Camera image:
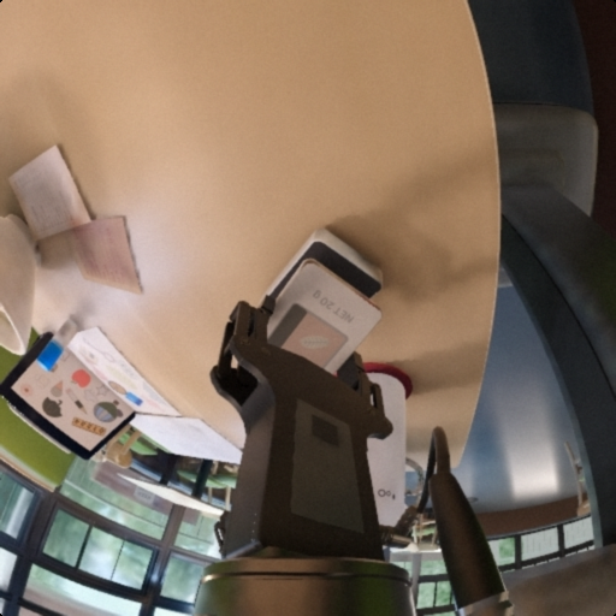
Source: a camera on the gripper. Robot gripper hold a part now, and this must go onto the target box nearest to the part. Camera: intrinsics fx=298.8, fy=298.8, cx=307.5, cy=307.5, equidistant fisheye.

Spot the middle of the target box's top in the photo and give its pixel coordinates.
[314, 300]
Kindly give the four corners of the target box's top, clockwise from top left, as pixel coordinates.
[316, 236], [386, 286], [312, 347], [252, 313]
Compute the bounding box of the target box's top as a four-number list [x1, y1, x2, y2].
[252, 236, 386, 347]
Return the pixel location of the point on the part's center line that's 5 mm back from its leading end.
[307, 337]
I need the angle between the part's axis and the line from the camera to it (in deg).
25
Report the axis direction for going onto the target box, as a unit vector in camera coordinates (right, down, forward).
[0.16, -0.67, 0.73]
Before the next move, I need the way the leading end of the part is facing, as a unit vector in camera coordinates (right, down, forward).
[-0.02, -0.35, 0.94]
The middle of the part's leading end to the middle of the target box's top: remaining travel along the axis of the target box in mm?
28.0 mm
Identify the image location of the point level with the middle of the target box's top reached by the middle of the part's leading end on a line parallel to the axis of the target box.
[313, 306]
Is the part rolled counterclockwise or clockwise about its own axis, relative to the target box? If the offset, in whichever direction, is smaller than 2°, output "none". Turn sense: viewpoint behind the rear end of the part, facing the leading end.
none
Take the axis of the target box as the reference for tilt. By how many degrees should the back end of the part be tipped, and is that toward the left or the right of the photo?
6°, toward the left.
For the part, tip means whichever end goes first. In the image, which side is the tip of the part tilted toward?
Left
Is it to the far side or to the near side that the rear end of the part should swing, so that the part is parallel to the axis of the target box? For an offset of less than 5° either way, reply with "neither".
far side
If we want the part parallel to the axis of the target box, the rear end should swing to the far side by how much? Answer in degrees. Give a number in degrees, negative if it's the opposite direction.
24
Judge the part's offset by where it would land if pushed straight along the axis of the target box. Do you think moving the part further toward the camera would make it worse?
No
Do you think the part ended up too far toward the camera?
No
